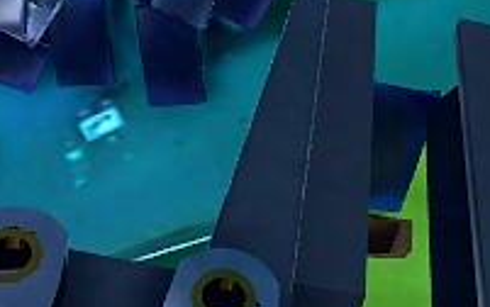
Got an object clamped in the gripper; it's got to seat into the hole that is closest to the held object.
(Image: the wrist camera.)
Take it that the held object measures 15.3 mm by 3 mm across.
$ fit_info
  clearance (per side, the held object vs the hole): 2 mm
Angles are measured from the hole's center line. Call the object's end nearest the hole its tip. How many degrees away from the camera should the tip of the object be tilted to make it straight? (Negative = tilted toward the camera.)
13°

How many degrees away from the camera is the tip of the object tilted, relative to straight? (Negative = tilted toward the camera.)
-13°

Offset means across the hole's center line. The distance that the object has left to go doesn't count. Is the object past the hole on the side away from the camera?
Yes

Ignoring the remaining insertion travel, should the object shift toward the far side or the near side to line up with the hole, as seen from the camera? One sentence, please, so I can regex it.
It should shift toward the near side.
